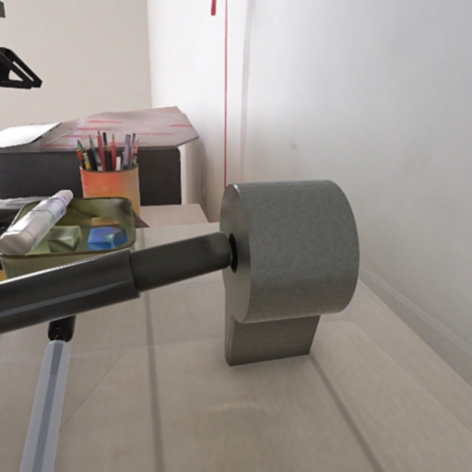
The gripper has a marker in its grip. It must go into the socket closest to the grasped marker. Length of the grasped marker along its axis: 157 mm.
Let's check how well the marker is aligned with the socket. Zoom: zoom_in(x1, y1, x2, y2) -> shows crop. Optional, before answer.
zoom_in(80, 130, 290, 340)
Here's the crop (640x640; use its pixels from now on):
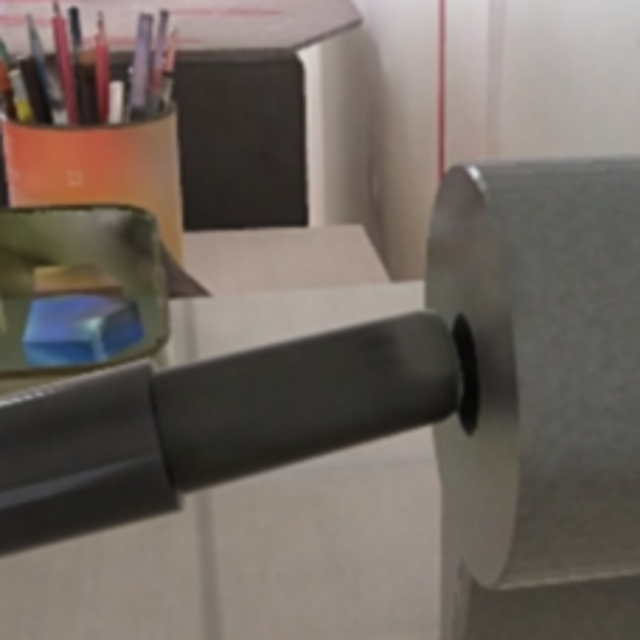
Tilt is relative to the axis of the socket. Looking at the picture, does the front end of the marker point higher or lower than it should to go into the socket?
higher
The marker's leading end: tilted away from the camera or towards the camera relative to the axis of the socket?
towards
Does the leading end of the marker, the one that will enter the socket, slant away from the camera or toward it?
toward
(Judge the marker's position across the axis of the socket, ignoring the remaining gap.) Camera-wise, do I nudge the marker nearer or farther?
farther
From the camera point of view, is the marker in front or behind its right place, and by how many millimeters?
In front, 3.0 mm
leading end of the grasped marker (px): (455, 357)
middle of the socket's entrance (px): (464, 374)
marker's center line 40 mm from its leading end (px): (92, 452)
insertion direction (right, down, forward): [0.97, -0.06, 0.22]
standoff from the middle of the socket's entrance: 1.5 mm
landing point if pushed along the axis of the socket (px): (469, 356)
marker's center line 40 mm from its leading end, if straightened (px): (78, 384)
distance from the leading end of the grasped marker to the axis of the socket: 3.6 mm
